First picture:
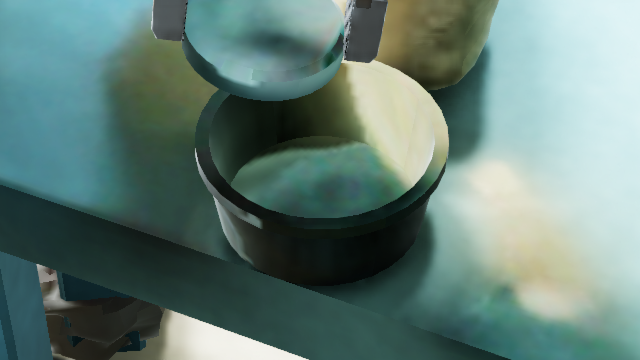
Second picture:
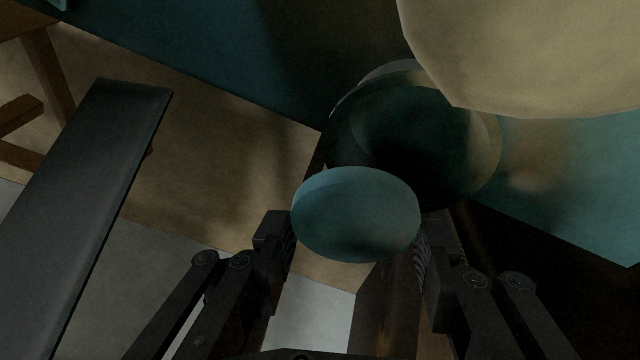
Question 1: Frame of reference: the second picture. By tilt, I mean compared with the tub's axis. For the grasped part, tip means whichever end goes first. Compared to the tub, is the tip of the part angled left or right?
Left.

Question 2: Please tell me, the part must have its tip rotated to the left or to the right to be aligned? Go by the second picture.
To the right.

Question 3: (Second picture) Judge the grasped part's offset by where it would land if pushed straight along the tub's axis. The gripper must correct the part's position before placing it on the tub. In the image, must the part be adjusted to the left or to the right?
To the right

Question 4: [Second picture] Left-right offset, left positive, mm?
16.2 mm

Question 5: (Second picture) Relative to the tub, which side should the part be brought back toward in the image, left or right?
Right

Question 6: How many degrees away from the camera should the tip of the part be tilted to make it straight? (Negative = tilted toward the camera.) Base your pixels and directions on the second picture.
2°

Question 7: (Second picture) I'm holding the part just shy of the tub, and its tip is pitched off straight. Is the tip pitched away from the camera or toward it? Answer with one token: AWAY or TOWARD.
TOWARD

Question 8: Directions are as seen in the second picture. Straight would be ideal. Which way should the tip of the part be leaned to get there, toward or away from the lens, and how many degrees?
Away from the lens, 2°
